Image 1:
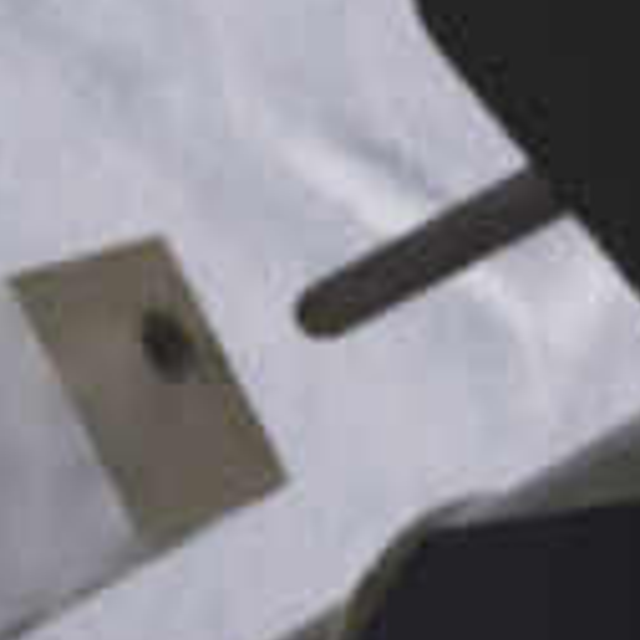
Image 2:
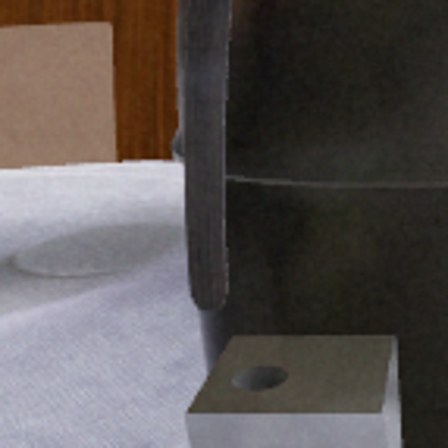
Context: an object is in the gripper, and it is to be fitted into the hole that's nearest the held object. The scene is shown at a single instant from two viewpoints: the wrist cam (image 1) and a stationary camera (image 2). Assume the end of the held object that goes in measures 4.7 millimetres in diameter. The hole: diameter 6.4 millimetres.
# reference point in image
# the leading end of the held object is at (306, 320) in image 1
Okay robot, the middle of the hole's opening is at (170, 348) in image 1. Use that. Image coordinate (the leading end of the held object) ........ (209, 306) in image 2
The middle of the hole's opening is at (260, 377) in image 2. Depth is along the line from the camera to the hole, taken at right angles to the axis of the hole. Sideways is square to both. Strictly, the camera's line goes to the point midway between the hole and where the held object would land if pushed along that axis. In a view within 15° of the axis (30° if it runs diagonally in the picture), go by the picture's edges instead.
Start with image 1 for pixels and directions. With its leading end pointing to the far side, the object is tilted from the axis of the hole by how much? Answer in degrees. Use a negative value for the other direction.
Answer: 1
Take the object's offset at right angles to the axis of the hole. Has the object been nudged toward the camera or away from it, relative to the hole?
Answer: Away from it
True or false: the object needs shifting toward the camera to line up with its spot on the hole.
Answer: True
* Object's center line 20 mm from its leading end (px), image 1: (529, 200)
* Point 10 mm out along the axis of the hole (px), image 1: (281, 283)
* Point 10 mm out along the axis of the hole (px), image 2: (251, 290)
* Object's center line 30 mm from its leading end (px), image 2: (208, 26)
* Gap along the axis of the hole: 7 mm
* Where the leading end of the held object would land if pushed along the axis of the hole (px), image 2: (217, 367)
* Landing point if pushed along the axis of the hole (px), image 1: (227, 366)
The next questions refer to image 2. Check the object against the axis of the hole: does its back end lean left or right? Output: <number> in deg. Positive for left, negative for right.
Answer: -1
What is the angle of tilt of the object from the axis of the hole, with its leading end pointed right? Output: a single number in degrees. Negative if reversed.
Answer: -1
